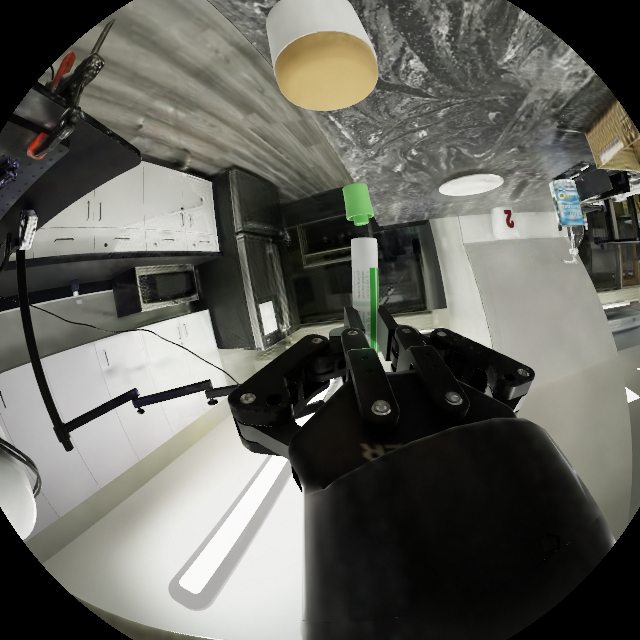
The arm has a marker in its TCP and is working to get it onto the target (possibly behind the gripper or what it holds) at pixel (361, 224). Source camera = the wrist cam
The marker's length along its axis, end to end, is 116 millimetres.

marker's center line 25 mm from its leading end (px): [365, 277]
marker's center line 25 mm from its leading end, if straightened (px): [370, 276]
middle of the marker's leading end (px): [363, 239]
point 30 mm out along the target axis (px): [369, 267]

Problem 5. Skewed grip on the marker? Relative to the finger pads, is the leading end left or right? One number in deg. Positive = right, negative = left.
0
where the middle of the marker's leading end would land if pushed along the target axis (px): [361, 222]

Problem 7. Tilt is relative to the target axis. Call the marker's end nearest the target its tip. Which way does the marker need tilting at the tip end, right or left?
Left

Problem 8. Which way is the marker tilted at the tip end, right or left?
Right

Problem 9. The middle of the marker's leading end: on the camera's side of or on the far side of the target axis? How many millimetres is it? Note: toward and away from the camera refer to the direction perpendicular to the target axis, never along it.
Hard to tell from this view: somewhere between 12.0 mm to the camera's side and 4.0 mm to the far side. I'd look again from closer, or from another side.
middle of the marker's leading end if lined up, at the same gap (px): [364, 240]
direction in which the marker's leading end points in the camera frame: [-0.04, -0.99, -0.17]
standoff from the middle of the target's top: 11.1 mm
